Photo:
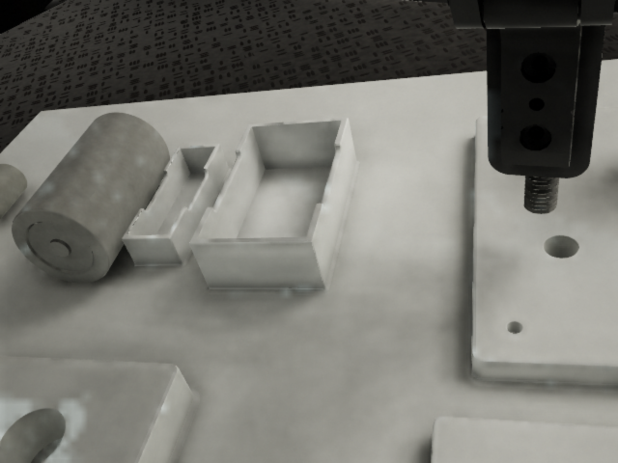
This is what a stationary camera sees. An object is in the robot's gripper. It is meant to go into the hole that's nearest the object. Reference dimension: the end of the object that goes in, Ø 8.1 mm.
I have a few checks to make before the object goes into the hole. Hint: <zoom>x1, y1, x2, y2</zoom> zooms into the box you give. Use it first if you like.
<zoom>470, 150, 610, 290</zoom>
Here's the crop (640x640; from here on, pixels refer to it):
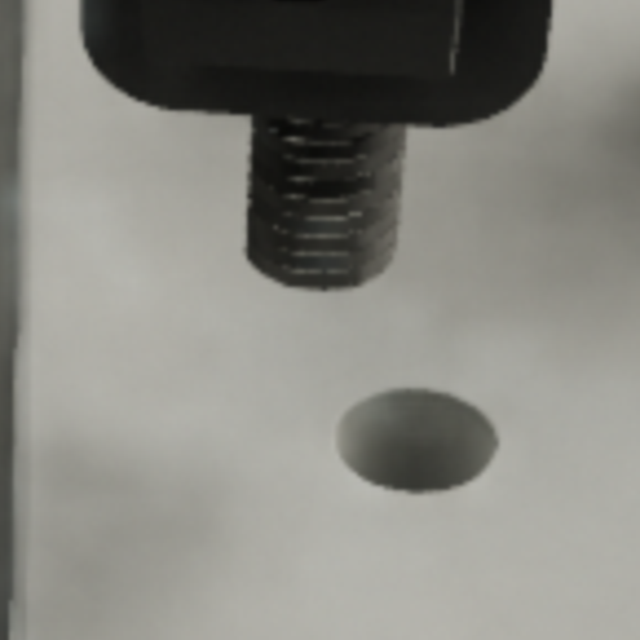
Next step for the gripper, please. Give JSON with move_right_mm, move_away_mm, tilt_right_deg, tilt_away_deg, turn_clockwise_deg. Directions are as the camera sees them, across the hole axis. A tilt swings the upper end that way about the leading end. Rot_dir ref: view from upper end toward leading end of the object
{"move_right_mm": 5.7, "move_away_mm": 0.0, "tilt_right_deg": -1, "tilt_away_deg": -1, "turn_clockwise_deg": 0}
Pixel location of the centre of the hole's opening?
(414, 438)
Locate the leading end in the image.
(320, 253)
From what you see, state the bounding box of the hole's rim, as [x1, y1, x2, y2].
[335, 389, 495, 490]
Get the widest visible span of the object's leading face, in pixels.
151 px
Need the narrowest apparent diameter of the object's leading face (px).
88 px
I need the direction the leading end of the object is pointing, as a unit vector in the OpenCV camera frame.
[0.18, 0.76, 0.63]
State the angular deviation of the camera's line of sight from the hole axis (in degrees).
46.9 degrees
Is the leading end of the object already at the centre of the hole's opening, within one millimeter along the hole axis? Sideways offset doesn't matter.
no
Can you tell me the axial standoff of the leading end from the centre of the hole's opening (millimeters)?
14.2 mm
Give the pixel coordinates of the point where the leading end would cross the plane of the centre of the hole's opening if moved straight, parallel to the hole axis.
(313, 432)
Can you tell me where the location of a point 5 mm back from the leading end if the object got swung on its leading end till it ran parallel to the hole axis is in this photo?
(322, 185)
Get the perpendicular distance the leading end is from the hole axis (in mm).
5.7 mm
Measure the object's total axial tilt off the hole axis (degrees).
1.7 degrees
